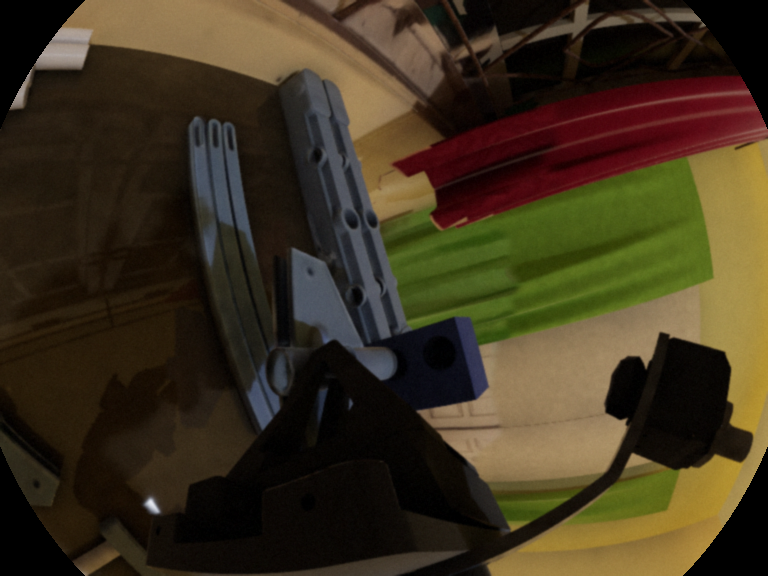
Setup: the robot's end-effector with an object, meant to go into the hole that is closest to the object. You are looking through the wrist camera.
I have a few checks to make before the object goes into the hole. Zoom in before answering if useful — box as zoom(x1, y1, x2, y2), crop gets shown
zoom(330, 300, 430, 400)
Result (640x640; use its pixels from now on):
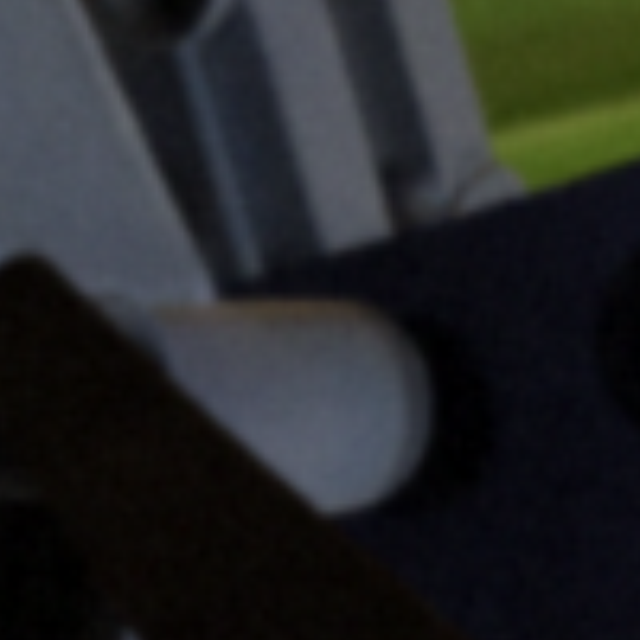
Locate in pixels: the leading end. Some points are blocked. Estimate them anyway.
(341, 404)
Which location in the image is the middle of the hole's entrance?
(401, 416)
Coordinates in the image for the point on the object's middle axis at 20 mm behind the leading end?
(233, 416)
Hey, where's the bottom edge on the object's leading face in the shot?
(362, 507)
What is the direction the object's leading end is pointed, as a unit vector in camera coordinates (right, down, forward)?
[0.54, 0.15, 0.83]
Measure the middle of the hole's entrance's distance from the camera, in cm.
21.6 cm
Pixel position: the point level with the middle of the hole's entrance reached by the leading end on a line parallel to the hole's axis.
(416, 387)
